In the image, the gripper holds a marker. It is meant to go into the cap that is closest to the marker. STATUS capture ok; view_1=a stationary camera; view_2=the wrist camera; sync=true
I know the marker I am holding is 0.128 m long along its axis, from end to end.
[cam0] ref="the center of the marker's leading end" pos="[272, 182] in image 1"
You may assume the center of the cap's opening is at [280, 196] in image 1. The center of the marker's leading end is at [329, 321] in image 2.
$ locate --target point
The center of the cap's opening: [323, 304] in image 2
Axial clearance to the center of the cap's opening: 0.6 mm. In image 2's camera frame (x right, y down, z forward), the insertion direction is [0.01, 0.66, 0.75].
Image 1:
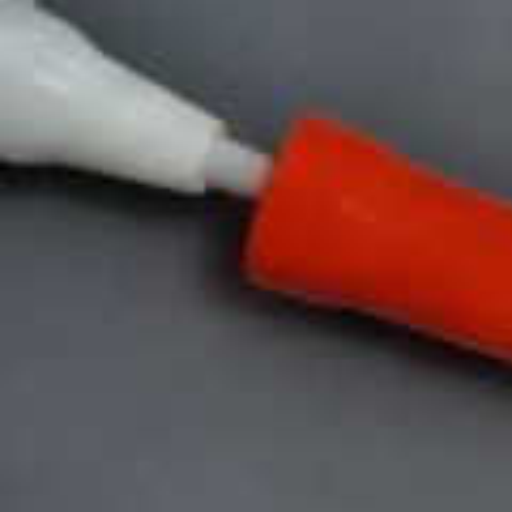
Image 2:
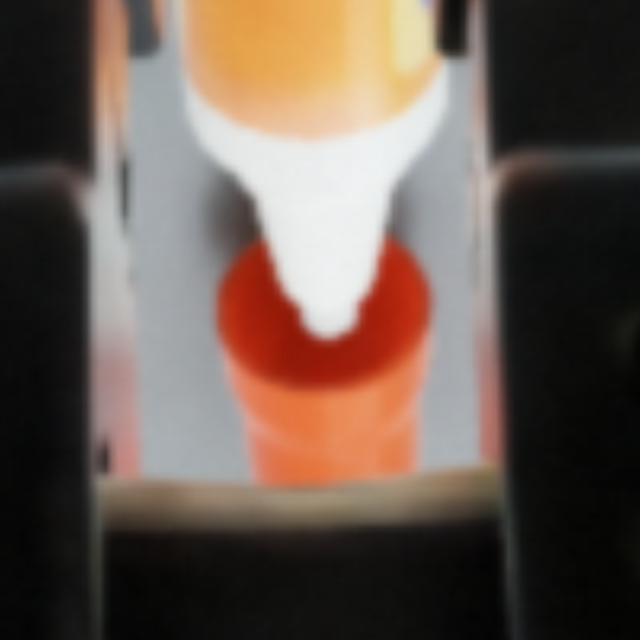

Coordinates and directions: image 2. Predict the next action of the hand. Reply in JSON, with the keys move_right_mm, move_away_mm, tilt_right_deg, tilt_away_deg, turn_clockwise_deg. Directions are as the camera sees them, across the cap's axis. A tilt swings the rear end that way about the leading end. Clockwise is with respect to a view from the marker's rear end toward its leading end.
{"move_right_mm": -0.3, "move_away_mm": 1.9, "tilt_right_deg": 0, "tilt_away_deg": 0, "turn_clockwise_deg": 0}
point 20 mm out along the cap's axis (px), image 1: [42, 105]
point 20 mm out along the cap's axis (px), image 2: [310, 111]
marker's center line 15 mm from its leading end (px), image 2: [321, 178]
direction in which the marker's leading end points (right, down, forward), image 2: [0.01, 0.66, 0.75]
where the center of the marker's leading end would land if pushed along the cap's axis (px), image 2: [330, 326]
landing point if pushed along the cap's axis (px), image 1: [280, 185]
